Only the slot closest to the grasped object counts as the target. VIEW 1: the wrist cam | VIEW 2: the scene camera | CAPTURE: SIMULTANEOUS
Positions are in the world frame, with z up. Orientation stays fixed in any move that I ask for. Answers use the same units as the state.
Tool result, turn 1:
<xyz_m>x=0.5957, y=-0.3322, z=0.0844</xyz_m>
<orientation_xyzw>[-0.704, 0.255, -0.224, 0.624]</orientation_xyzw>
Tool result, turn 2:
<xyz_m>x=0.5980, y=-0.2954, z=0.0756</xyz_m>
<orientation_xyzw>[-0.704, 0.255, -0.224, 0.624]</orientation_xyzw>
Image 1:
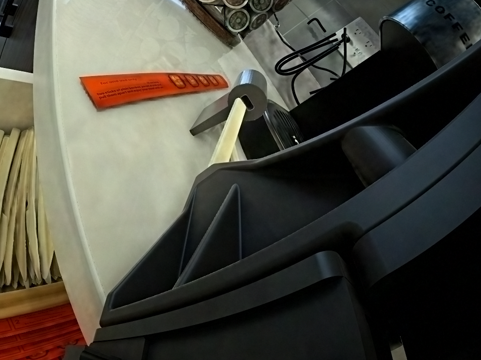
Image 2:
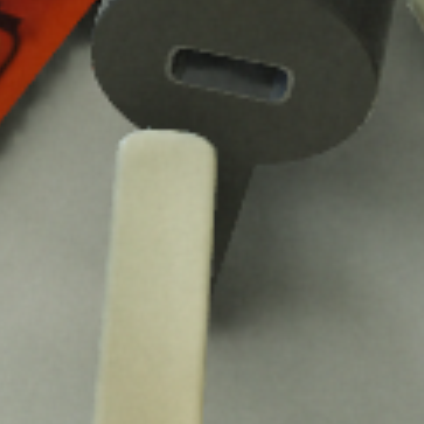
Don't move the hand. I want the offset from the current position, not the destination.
x=0.0000, y=0.0000, z=0.0000
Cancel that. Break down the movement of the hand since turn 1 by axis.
x=0.0023, y=0.0368, z=-0.0088
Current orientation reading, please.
[-0.704, 0.255, -0.224, 0.624]
